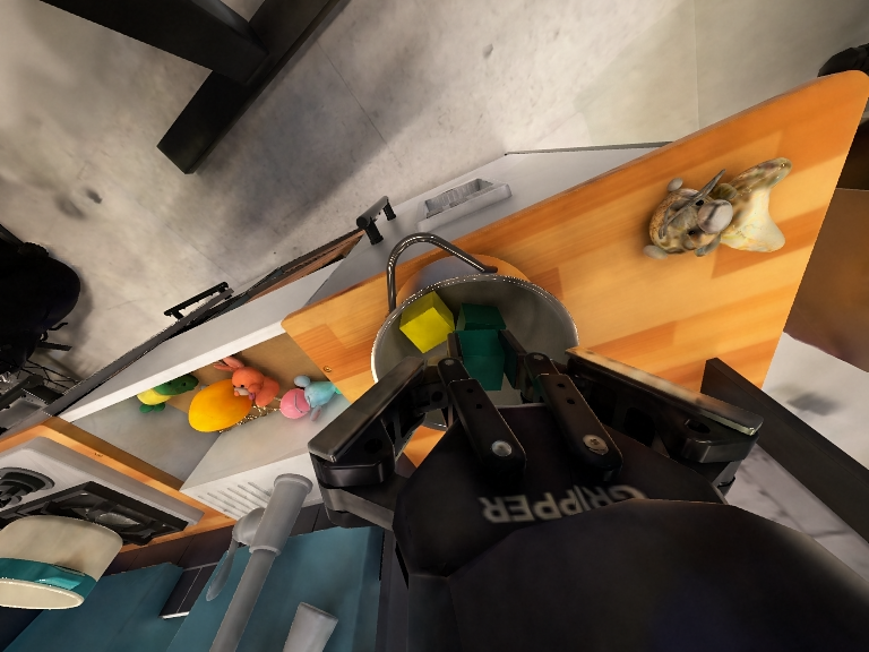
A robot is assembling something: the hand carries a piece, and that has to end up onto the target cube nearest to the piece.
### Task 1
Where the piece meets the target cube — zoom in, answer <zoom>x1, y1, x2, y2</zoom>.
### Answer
<zoom>410, 280, 530, 400</zoom>
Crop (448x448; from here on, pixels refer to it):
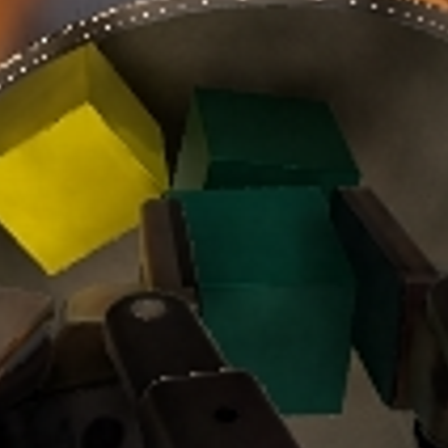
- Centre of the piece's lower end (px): x=236, y=252
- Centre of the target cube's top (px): x=269, y=229
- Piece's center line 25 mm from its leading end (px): x=261, y=338
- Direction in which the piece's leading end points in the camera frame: [-0.04, -0.51, 0.86]
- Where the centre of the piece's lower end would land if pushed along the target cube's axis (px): x=232, y=238
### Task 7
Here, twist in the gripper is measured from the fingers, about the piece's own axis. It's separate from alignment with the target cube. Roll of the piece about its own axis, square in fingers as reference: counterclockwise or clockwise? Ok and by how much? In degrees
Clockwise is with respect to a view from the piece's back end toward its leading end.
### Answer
Clockwise, 1°
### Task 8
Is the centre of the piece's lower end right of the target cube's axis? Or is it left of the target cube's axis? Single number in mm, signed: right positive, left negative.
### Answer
-7.3
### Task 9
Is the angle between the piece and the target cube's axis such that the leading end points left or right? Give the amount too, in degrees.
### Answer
Left, 2°
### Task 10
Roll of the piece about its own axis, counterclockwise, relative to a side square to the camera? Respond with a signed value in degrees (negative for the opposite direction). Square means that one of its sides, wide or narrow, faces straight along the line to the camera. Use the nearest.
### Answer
-17
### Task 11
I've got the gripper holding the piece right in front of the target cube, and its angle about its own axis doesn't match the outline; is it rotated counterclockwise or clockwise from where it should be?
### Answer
It's rotated 9° counterclockwise from where it should be.
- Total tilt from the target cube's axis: 3°
